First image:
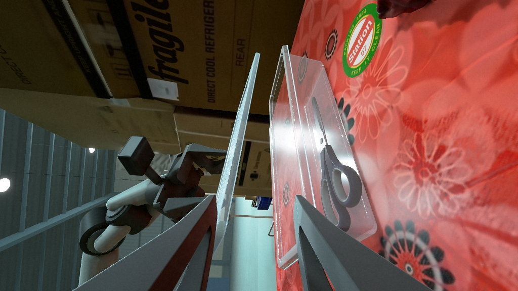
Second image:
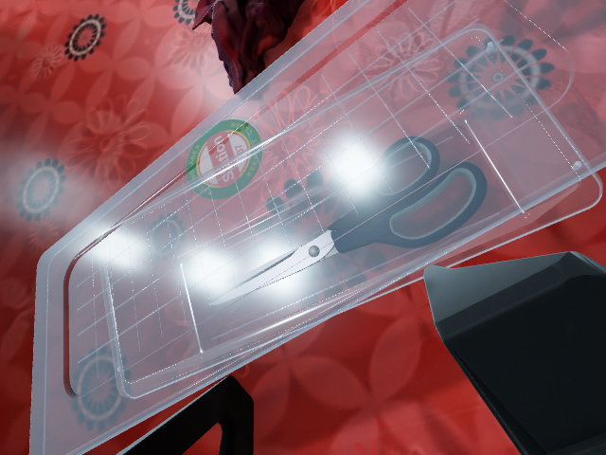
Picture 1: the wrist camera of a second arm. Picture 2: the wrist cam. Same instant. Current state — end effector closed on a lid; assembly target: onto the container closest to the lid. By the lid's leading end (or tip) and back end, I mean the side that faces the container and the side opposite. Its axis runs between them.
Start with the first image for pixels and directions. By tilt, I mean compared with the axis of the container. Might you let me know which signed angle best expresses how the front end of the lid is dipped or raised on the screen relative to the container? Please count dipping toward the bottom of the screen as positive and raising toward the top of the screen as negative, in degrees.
+11.0°
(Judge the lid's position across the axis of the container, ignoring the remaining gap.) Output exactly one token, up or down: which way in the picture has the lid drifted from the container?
down
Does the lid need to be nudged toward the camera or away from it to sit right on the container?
Toward it
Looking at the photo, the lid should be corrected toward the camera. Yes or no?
Yes
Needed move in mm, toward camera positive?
9.7 mm
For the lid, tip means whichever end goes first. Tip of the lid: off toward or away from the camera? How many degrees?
Away, 2.3°
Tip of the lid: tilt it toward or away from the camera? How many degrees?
Toward, 2.3°
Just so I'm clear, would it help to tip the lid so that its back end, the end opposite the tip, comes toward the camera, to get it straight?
No
